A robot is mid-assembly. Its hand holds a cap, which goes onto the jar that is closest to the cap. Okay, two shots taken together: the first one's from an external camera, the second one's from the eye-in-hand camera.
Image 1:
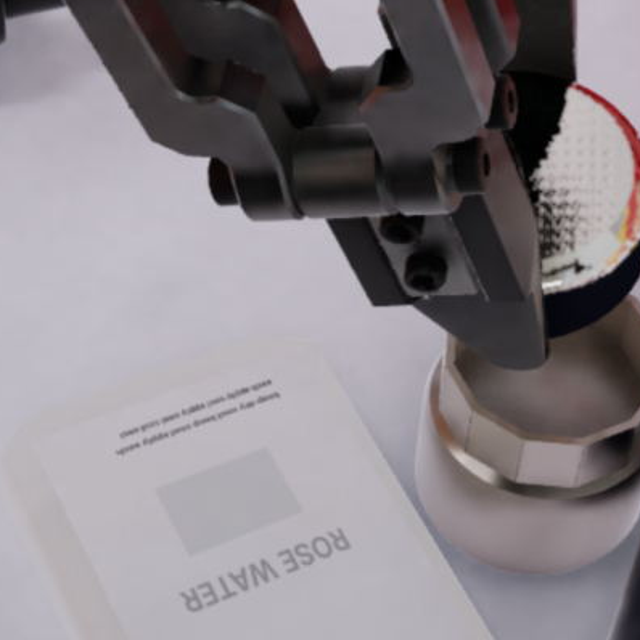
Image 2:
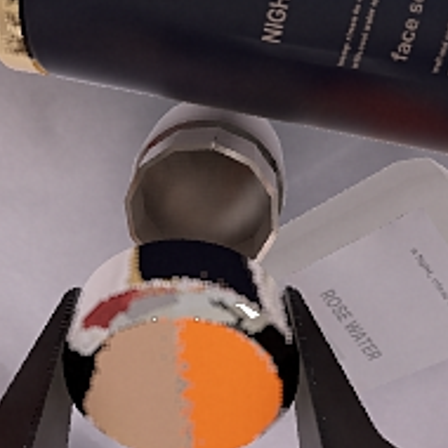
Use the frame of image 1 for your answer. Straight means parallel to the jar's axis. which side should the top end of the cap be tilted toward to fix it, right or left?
right

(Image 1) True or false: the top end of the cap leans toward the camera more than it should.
True

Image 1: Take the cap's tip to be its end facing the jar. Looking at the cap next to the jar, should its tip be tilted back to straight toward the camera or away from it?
Its tip should be tilted back toward the camera.

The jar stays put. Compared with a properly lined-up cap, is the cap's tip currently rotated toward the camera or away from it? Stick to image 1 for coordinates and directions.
The tip is rotated 7° away from the camera.

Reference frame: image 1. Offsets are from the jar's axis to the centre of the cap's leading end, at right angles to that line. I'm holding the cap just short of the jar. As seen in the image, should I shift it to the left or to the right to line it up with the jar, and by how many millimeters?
To the right, 9.9 mm

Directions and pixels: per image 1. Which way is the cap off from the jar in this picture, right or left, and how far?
Left, 9.9 mm

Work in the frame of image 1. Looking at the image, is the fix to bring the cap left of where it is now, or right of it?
The fix is to bring it right.
